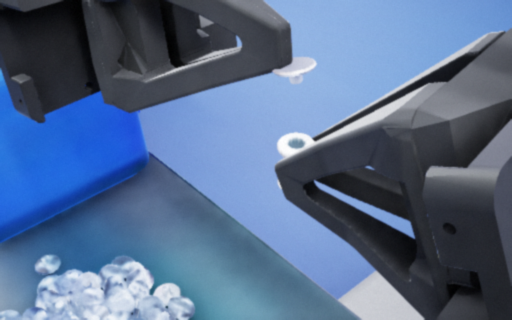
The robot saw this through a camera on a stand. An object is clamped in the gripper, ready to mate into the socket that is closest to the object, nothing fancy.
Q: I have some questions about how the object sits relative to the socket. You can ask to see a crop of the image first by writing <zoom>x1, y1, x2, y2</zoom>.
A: <zoom>200, 40, 350, 190</zoom>
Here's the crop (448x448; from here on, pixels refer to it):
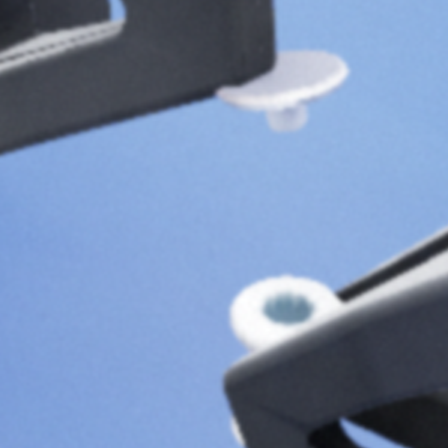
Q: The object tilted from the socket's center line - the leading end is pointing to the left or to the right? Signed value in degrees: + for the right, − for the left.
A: 8
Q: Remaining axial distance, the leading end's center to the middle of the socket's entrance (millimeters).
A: 23.1 mm
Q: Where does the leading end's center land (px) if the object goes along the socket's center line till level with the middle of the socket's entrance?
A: (288, 297)
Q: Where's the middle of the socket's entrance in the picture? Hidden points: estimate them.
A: (287, 309)
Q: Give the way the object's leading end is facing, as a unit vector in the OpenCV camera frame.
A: [0.17, 0.87, 0.47]
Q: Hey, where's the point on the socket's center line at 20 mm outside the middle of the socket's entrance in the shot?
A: (287, 163)
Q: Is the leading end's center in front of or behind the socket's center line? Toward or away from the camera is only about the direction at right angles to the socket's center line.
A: behind
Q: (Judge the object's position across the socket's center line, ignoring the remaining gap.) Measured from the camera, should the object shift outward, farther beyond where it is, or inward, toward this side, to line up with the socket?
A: Inward
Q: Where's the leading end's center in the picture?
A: (288, 126)
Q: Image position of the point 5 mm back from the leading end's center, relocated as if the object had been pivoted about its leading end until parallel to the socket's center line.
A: (288, 86)
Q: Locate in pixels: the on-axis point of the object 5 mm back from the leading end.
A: (281, 83)
